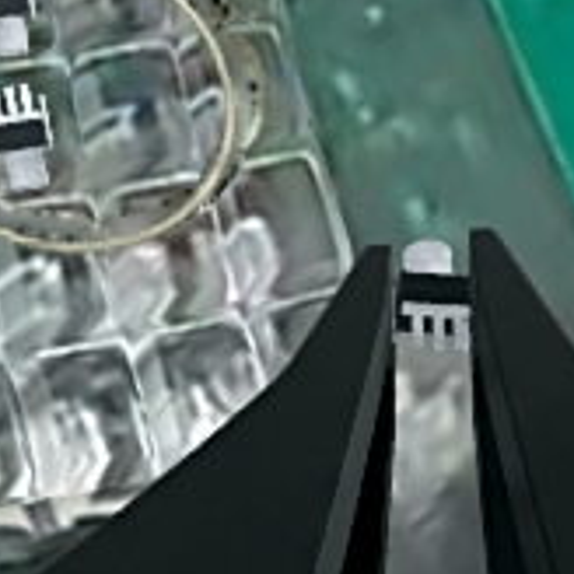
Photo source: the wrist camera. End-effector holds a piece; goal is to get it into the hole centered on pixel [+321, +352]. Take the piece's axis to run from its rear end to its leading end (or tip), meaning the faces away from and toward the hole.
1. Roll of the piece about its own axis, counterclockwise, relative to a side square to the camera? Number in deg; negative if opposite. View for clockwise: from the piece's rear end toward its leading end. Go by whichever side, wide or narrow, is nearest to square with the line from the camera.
+28
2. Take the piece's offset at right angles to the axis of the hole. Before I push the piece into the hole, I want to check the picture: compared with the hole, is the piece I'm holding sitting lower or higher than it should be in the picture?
higher
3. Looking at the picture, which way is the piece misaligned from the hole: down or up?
Up
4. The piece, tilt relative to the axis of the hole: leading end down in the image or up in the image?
Down
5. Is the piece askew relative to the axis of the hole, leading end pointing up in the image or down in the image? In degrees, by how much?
Down, 16 degrees
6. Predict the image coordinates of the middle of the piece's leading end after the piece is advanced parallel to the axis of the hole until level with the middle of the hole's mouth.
(379, 337)
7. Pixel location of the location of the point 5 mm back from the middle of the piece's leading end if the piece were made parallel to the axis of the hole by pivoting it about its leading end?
(431, 313)
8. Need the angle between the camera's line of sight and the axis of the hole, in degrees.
10 degrees
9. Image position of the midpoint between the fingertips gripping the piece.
(430, 273)
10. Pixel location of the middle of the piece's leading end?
(421, 318)
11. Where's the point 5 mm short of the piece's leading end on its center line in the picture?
(429, 303)
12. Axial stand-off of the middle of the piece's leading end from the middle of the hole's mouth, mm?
Hard to tell when looking along the axis: about 13 to 29 mm. A look from the side would help.
